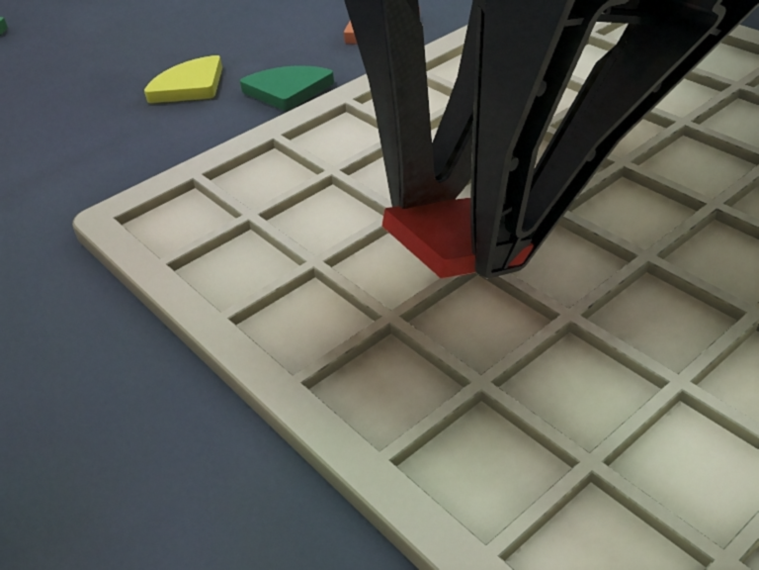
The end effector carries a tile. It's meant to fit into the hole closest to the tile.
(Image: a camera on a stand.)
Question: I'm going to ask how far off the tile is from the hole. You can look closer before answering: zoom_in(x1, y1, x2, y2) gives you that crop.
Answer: zoom_in(270, 20, 660, 410)
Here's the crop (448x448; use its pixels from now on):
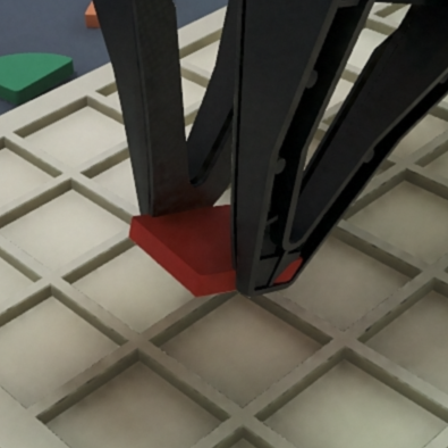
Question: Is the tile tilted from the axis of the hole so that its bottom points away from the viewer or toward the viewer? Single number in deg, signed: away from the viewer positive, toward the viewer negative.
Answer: -12
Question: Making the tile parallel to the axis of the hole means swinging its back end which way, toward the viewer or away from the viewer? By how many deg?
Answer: 12° toward
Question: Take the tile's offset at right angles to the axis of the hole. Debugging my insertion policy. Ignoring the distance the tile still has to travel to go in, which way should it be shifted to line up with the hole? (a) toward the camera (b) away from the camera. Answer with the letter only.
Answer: a
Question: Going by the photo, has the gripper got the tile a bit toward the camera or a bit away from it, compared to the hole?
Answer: A bit away from the camera, 6.4 mm.
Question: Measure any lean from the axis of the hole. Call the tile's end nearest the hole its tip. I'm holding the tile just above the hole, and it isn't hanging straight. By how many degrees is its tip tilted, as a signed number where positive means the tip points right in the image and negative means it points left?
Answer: -12°
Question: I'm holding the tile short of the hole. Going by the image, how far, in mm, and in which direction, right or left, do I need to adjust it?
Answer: 5.5 mm, right
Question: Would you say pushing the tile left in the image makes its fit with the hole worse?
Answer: Yes
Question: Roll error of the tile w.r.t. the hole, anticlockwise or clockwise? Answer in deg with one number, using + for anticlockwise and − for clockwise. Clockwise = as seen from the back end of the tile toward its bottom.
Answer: -11
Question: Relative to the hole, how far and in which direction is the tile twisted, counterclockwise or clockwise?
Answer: It's twisted 11° clockwise.
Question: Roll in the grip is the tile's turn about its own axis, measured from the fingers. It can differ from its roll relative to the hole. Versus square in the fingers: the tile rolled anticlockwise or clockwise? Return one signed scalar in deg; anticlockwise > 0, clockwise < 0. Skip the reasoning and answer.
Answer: -10
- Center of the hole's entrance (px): [240, 339]
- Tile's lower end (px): [211, 258]
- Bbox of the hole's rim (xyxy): [149, 280, 333, 407]
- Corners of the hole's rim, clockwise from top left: [149, 340], [238, 280], [333, 338], [242, 407]
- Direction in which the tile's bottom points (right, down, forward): [-0.15, 0.85, 0.50]
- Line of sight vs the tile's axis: 64°
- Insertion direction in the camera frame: [0.08, 0.75, 0.66]
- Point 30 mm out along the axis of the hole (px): [240, 222]
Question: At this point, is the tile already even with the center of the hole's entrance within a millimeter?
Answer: No
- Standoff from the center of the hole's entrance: 16.3 mm
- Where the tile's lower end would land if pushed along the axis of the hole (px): [213, 319]
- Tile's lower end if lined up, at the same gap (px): [240, 278]
